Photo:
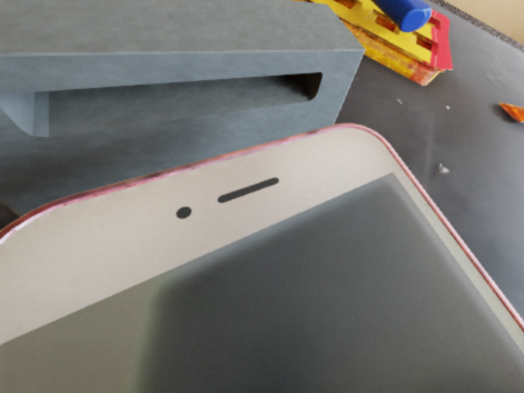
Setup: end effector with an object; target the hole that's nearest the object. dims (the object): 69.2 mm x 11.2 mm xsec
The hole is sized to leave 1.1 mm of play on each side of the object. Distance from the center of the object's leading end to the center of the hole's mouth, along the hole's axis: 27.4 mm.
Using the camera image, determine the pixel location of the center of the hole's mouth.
(209, 98)
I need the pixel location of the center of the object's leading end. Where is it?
(236, 162)
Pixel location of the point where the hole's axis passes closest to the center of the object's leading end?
(238, 177)
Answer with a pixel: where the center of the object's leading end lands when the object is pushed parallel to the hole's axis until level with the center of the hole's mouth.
(204, 79)
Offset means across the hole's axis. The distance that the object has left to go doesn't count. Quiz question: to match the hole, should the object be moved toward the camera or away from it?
Away from it
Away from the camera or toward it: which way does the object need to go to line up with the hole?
away
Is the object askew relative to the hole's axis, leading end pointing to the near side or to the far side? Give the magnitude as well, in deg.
Far side, 1°
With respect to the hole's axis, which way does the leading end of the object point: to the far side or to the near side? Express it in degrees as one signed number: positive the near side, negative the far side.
-1
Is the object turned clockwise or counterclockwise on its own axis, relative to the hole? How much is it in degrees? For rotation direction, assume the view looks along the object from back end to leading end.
Counterclockwise, 4°
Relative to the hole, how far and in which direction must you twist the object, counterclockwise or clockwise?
Twist it 4° clockwise.
